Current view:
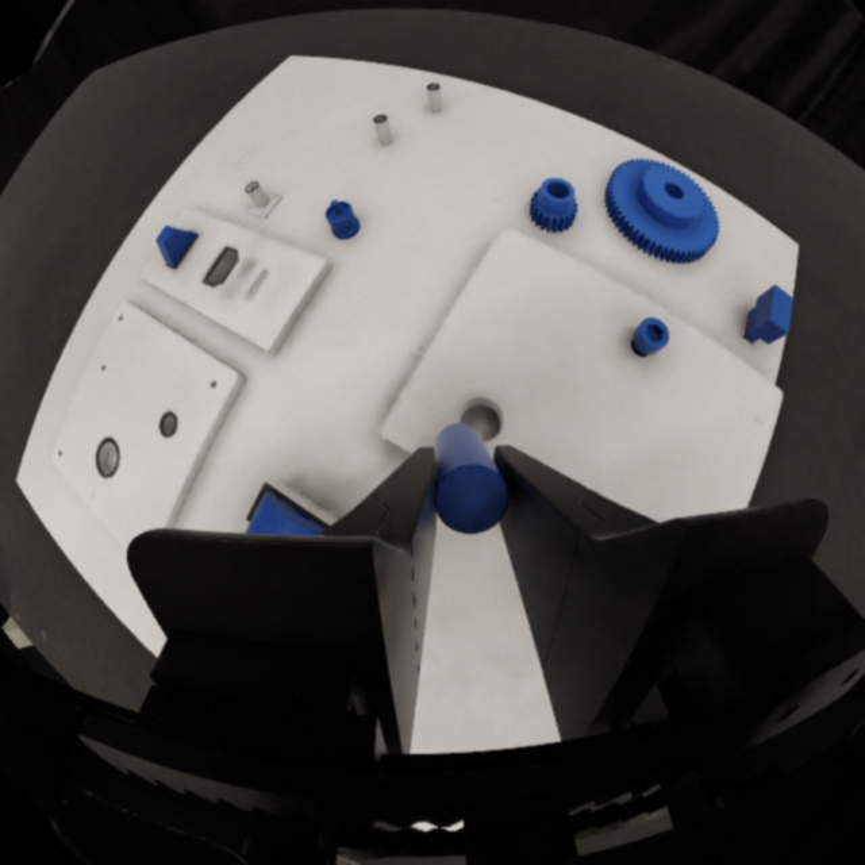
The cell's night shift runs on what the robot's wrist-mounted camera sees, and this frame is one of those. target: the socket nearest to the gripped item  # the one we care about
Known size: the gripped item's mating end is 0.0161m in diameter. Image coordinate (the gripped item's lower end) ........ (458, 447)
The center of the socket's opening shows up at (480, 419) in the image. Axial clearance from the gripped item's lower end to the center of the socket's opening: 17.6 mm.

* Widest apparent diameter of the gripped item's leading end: 49 px
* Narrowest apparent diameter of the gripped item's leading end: 47 px
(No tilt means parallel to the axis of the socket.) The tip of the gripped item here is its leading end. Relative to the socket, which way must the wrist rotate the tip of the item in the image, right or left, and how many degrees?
Right, 5.0 degrees
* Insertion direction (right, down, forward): [0.10, 0.14, 0.99]
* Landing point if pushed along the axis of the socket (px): (460, 452)
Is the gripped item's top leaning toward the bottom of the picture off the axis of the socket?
Yes
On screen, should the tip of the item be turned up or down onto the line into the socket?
down
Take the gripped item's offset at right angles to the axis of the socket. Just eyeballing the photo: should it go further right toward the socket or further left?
It should go further right.
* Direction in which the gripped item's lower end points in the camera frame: [0.00, -0.20, 0.98]
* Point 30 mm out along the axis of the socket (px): (482, 402)
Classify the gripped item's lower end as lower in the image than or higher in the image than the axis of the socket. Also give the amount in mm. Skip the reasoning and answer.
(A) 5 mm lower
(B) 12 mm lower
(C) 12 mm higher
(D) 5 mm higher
B
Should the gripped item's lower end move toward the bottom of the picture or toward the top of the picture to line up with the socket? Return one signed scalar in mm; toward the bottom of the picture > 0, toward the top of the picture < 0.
-12
